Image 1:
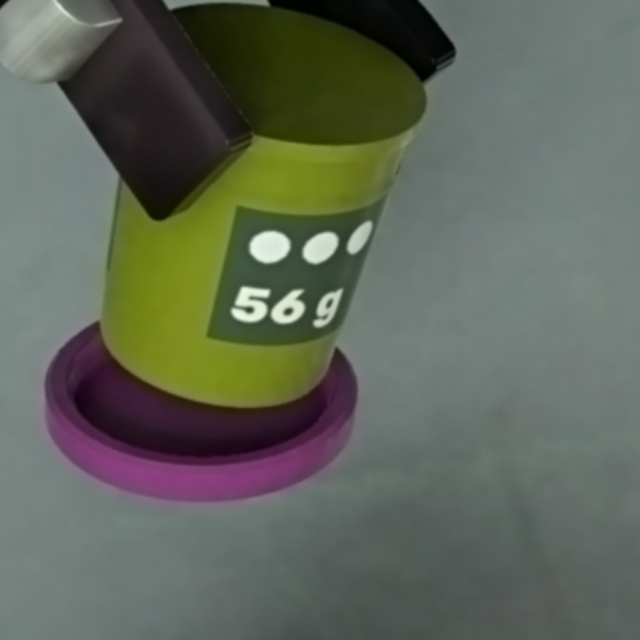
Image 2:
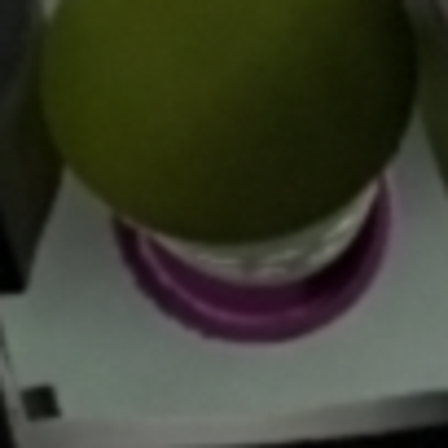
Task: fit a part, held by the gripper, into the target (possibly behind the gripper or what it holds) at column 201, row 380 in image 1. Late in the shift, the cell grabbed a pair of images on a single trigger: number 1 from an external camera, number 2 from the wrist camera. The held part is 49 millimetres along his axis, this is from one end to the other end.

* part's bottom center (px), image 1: [212, 349]
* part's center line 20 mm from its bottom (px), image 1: [236, 240]
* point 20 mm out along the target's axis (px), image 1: [202, 275]
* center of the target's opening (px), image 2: [255, 200]
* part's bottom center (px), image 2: [259, 180]
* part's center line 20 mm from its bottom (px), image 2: [253, 139]
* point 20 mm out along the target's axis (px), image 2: [272, 174]
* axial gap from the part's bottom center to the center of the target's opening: 6.9 mm
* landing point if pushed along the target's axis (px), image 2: [253, 188]
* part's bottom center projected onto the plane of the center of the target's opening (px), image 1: [212, 385]

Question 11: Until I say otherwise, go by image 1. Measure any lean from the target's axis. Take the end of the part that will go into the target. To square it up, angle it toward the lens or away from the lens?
Away from the lens

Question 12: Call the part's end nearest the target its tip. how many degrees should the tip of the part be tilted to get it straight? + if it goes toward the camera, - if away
-4°

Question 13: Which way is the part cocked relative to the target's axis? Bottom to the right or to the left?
left

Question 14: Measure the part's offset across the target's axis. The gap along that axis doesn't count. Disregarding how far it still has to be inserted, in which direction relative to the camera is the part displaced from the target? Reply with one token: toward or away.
toward

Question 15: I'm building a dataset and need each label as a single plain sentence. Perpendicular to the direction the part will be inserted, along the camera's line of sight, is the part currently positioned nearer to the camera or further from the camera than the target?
It is positioned nearer to the camera.

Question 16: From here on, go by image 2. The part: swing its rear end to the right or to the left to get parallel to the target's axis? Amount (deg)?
right, 10°

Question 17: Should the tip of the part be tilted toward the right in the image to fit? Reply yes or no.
no
